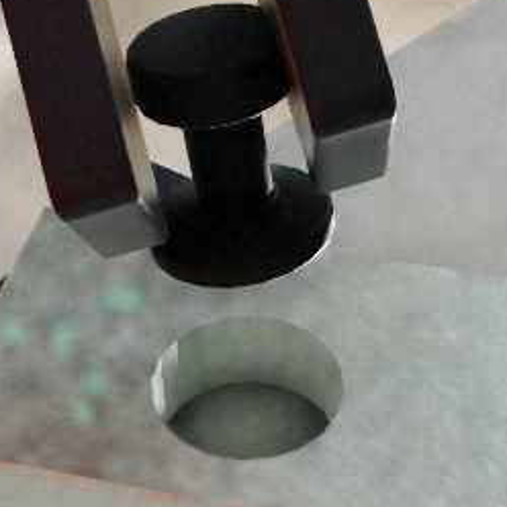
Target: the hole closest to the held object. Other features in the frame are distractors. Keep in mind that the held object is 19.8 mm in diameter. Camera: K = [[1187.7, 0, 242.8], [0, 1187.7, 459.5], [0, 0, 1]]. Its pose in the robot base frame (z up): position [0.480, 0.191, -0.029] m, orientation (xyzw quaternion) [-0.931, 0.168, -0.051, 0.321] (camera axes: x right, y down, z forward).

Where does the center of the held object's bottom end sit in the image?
[242, 236]
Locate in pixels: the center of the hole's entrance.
[247, 384]
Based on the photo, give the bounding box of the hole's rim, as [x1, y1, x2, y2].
[152, 315, 344, 460]
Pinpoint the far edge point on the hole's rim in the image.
[246, 315]
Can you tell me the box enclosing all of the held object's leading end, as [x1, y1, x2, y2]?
[150, 185, 335, 292]
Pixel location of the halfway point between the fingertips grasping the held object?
[237, 190]
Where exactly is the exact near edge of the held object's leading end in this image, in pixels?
[241, 292]
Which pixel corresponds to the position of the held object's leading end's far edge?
[243, 186]
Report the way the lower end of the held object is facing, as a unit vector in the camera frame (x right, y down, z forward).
[0.15, 0.71, 0.69]
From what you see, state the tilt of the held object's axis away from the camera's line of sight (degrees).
57
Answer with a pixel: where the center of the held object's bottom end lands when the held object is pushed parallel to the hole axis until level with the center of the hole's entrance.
[245, 387]
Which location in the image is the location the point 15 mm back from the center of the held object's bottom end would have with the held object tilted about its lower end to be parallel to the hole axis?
[240, 116]
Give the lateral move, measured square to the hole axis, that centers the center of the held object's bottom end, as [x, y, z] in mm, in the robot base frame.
[0.4, 0.3, 0.0]
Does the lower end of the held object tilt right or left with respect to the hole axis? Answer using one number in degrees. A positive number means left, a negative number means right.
-8
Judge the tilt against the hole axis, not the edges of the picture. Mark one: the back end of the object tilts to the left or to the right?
left
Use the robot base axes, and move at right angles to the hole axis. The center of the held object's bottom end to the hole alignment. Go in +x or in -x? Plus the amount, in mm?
0.4 mm +x
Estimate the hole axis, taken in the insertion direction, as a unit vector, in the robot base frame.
[0.00, 0.00, -1.00]
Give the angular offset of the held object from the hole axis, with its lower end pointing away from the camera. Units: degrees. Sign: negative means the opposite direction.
-8
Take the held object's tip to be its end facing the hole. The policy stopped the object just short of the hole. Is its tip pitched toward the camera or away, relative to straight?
Its tip is pitched toward the camera.
